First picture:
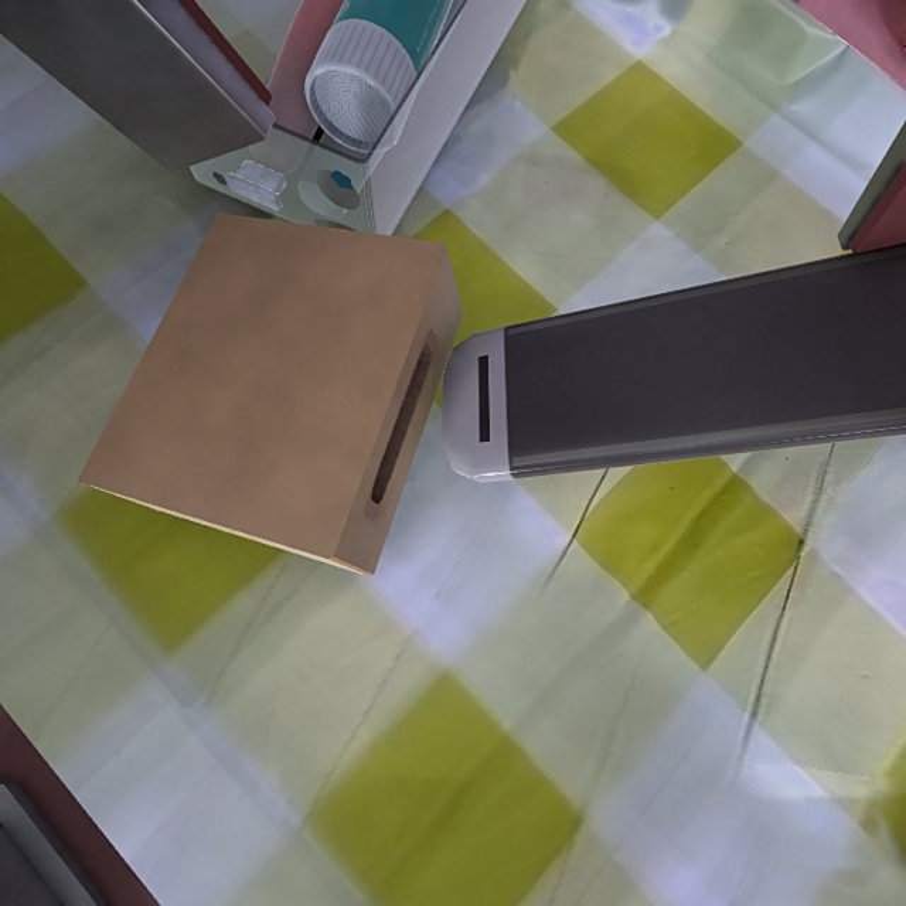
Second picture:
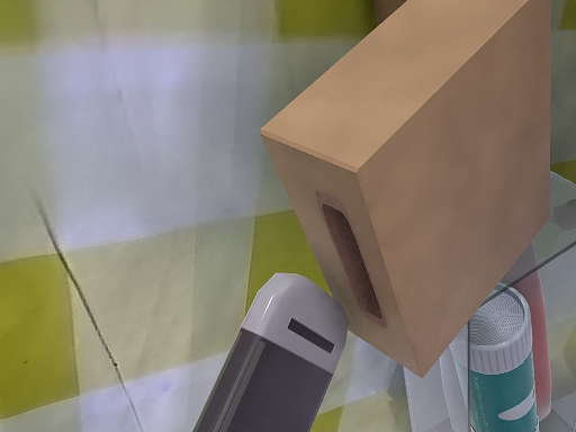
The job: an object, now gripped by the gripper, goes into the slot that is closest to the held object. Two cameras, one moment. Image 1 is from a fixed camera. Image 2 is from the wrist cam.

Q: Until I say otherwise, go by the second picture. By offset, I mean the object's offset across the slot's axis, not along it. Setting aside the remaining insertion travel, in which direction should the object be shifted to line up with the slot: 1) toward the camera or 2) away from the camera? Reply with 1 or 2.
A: 1
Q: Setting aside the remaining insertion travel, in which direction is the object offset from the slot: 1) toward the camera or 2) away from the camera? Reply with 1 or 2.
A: 2
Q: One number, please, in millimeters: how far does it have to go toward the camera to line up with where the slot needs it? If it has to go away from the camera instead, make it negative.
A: +10.3 mm
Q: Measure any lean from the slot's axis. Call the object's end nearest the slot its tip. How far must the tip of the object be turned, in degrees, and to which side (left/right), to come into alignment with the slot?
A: 19 degrees, right
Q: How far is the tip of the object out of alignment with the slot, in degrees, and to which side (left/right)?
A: 19 degrees, left
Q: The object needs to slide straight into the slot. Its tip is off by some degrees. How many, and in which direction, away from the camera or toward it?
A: 8 degrees, toward the camera.
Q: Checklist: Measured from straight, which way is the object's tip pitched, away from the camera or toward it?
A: The tip is pitched 8° toward the camera.
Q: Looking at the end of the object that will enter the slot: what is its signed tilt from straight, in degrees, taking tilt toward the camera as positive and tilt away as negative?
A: 8°
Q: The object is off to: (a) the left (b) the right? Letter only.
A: a
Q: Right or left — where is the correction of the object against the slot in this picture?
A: Right
